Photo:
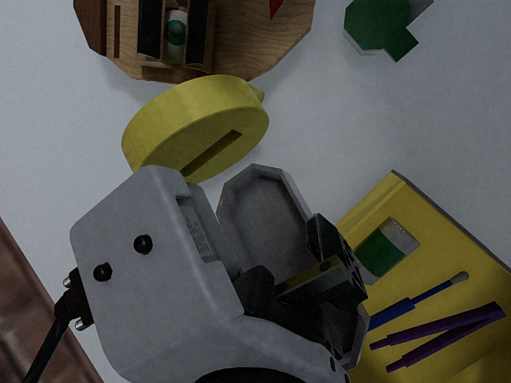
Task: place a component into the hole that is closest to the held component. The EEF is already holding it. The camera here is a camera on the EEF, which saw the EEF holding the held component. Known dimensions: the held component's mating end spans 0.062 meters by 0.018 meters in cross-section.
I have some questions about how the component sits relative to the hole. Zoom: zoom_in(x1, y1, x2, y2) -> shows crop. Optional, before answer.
zoom_in(100, 40, 370, 310)
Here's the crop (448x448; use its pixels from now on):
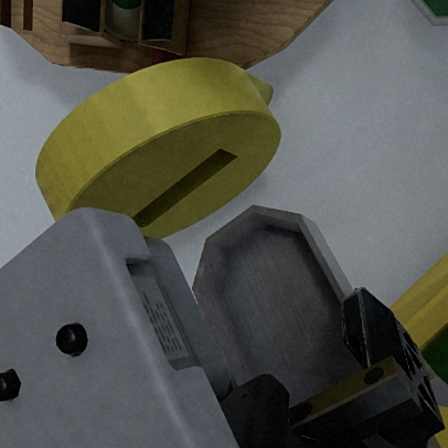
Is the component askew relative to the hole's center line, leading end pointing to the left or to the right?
Right
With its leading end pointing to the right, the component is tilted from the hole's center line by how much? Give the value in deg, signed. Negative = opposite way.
+4
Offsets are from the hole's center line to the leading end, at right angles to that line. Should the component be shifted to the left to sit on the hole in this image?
Yes
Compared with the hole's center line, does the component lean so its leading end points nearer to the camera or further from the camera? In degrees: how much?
Further, 11°
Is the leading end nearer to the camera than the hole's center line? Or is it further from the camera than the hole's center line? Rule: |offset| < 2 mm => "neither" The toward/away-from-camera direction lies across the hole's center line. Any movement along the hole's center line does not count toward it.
Nearer
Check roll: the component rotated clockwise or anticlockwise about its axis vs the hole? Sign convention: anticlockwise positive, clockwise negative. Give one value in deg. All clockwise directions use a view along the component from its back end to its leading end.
0
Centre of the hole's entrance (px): x=179, y=191
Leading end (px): x=238, y=226
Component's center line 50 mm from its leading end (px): x=283, y=320
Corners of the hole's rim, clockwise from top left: x=121, y=225, x=220, y=148, x=238, y=156, x=145, y=227
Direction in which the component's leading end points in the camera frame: [-0.40, -0.83, 0.38]
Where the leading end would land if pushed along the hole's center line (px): x=207, y=172
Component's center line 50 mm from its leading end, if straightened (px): x=292, y=319
